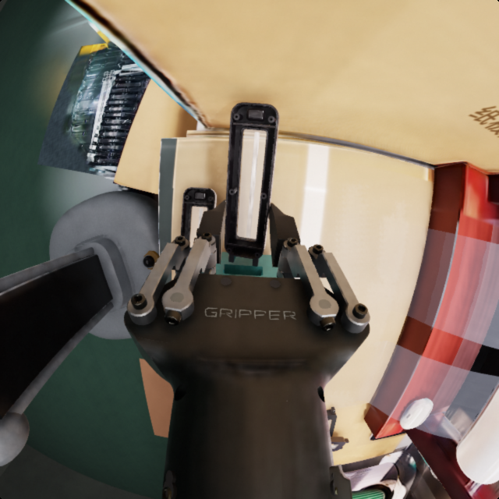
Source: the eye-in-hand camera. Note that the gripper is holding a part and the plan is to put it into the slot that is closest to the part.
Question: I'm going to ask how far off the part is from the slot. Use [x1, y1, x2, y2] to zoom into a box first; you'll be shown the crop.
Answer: [150, 120, 330, 300]
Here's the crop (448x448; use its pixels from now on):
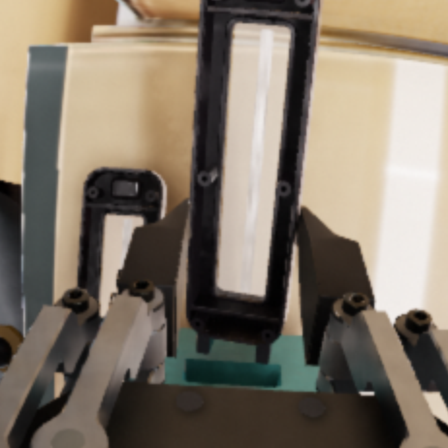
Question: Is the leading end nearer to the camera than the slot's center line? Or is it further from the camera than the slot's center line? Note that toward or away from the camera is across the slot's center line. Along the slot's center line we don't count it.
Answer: Further
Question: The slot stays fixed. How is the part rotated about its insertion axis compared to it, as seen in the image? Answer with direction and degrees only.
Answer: clockwise 11 degrees
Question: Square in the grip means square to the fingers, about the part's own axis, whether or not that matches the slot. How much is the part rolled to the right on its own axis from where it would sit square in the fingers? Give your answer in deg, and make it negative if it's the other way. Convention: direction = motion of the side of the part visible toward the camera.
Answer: -12
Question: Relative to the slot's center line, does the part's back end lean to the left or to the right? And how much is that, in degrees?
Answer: 0°
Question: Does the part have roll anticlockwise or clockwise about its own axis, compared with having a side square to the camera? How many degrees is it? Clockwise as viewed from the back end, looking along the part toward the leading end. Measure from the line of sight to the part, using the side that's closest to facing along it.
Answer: 9° clockwise
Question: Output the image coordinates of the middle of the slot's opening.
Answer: (232, 373)
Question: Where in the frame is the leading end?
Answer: (234, 353)
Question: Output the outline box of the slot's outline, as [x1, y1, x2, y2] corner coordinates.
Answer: [181, 358, 282, 388]
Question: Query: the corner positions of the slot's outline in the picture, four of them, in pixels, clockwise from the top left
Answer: (185, 358), (280, 364), (282, 388), (181, 381)
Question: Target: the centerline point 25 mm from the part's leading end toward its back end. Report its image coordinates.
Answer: (239, 285)
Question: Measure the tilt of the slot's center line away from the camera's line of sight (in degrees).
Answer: 55
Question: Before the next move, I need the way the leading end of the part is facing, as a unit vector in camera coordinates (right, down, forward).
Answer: [-0.08, 0.86, 0.50]
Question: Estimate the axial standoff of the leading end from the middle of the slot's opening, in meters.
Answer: 0.0045
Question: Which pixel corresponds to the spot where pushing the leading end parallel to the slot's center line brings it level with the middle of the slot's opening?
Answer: (233, 364)
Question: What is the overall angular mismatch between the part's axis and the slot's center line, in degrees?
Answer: 0
